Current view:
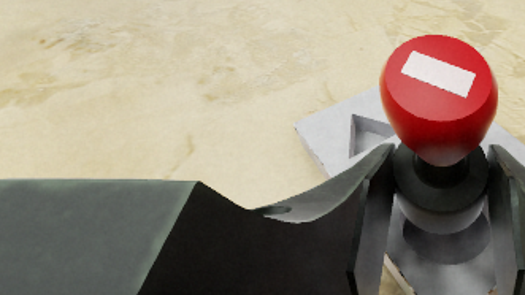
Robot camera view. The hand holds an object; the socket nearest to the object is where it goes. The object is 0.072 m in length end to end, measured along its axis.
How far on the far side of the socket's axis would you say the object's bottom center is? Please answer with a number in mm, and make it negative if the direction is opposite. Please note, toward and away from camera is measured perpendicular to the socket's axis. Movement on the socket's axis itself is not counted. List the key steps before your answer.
Bottom at (440, 189), socket at (446, 218)
Gap along the axis ≈ 6.8 mm
Pushed straight in, it lands at (440, 199)
Its miss has a component of 19.8 px away from the camera
Scale that way ≈ 2.02 px/mm
Offset = 19.8 / 2.02 = 9.8 mm
So: 9.8

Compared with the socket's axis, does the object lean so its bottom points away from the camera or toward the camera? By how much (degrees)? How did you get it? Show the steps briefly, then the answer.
Bottom at (440, 189)
50 mm back along its center line: (435, 122)
If it were straight, that would be at (435, 99)
The difference has a component of 20.6 px toward the camera
At about 2.11 px/mm, that's 20.6 / 2.11 = 9.8 mm
Its rear end leans asin(9.8 / 50) = 11° that way, so its bottom points away from the camera
So: 11 degrees away

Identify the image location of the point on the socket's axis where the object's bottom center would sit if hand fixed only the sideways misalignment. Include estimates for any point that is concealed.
(446, 209)
